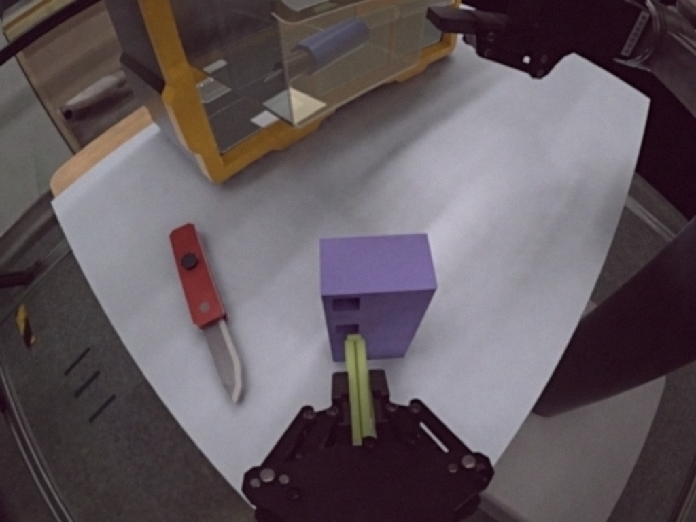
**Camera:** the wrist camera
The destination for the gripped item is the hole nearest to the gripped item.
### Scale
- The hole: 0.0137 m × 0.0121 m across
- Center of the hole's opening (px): (346, 329)
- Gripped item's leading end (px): (353, 337)
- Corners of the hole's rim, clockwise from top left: (334, 324), (359, 323), (358, 332), (335, 334)
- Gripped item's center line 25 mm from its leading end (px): (357, 383)
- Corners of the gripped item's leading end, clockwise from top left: (346, 334), (360, 333), (360, 339), (347, 340)
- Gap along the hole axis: 2.3 mm
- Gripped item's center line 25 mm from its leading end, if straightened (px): (356, 383)
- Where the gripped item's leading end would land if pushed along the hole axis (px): (353, 332)

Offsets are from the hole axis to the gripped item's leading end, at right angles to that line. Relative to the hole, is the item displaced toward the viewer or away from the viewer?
Away from the viewer

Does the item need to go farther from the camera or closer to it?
Closer to the camera, by 6.6 mm.

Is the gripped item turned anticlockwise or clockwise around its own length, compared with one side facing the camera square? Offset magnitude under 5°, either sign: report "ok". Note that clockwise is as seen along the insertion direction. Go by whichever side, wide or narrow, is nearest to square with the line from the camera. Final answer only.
ok

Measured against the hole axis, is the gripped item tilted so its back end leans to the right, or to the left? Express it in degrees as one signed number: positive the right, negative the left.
0

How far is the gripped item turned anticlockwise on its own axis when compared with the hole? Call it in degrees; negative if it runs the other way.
0

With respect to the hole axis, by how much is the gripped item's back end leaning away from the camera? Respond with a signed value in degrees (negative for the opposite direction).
1
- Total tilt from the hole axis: 1°
